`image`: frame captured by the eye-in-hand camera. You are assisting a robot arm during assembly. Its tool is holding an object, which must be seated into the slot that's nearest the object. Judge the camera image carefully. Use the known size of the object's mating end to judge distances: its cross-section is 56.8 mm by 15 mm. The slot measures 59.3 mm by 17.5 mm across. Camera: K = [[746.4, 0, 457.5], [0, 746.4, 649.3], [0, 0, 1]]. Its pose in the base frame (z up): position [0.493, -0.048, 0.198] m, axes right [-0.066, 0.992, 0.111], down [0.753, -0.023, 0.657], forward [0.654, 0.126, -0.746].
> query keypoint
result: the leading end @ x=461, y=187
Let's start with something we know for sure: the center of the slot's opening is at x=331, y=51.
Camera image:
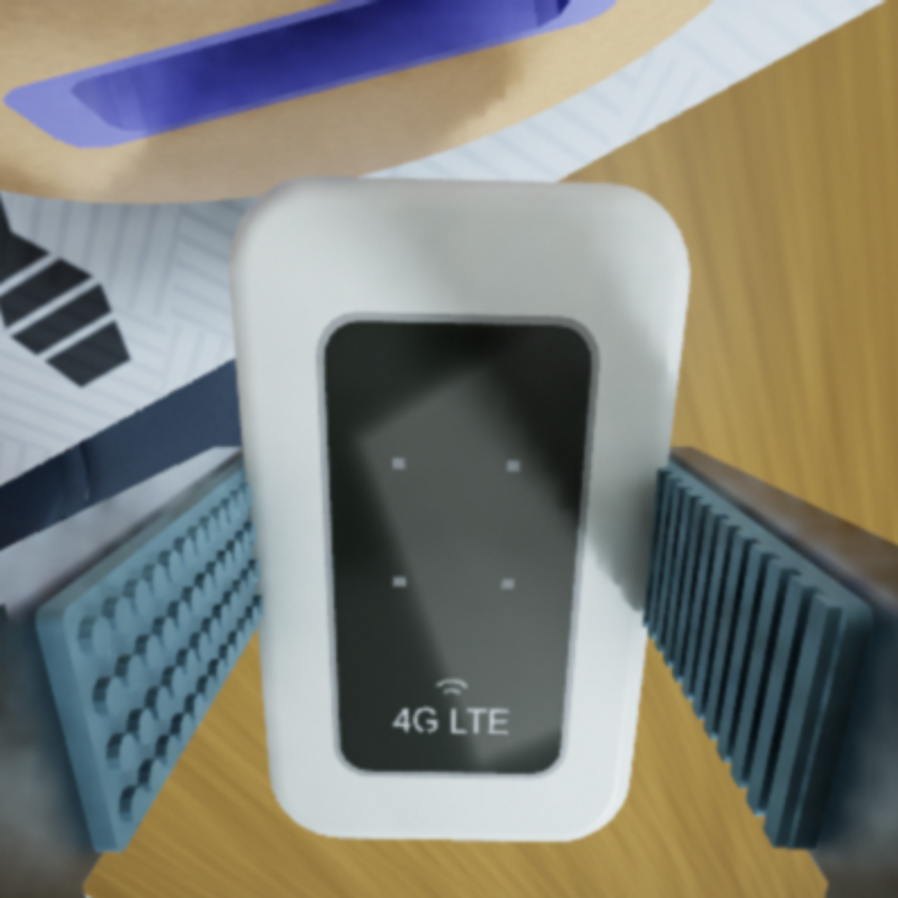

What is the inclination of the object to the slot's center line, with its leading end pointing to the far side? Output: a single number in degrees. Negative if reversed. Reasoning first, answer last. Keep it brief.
If it were straight, the object would be seen about 78° from end-on
It's seen about 79° from end-on
Its rear end leans 79 - 78 = 1° to the far side, so its leading end points to the near side
Answer: -1
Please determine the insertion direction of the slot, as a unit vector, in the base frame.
[-0.89, -0.24, -0.39]
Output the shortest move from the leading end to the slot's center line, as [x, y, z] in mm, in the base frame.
[3.7, -11.3, -1.6]
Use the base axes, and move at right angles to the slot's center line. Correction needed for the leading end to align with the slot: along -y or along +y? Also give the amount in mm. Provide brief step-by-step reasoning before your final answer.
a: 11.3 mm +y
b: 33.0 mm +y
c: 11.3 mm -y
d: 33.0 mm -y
Move right ≈ -12.0 mm, along [-0.27, 0.96, 0.02]
Move to the far side ≈ 1.5 mm, along [0.37, 0.12, -0.92]
y: -12.0 × 0.96 + 1.5 × 0.12 = -11.3 mm
Answer: c
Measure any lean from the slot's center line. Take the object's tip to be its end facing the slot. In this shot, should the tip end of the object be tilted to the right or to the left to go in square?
It should be tilted to the left.
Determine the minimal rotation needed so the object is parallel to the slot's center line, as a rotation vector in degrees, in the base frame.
[-5, -3, 13]
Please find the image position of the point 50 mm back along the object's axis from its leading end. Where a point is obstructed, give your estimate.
x=453, y=577
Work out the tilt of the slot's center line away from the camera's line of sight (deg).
70°
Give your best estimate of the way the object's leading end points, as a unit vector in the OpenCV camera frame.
[0.02, -0.93, -0.36]
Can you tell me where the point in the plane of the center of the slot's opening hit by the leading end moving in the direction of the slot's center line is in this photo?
x=428, y=18
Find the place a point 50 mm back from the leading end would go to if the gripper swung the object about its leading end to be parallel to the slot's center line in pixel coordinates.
x=536, y=572
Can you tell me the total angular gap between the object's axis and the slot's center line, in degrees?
14°
